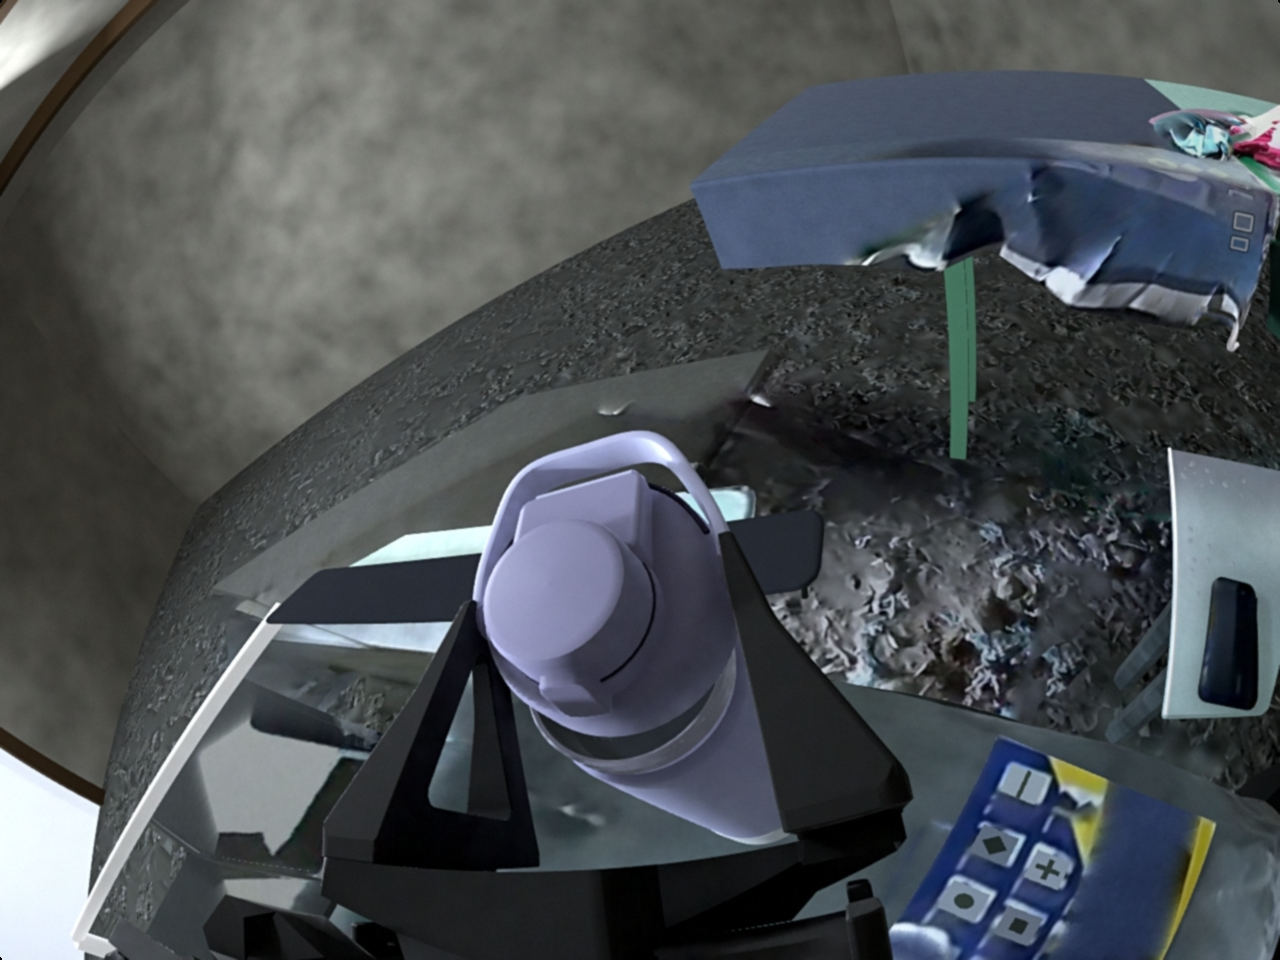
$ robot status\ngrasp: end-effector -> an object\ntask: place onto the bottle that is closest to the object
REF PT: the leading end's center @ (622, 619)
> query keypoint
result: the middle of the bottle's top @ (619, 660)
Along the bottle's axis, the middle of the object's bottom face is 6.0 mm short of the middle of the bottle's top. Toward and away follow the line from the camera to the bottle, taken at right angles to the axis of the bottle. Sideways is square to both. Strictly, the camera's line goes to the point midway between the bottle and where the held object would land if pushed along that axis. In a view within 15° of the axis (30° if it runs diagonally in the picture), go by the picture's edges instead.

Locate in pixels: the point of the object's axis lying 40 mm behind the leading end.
(559, 552)
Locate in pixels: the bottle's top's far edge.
(566, 599)
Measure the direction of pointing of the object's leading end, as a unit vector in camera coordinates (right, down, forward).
[0.35, 0.59, 0.73]
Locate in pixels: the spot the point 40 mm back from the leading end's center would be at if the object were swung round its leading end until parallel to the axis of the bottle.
(555, 540)
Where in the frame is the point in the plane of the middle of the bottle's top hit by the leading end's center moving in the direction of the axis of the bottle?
(630, 629)
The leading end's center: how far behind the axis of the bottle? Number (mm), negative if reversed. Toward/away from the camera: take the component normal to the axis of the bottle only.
+5.7
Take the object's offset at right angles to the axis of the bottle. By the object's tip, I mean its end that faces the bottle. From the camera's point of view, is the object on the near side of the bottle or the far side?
The far side.
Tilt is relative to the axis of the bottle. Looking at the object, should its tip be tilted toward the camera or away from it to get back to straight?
toward
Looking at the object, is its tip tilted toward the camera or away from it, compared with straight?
away
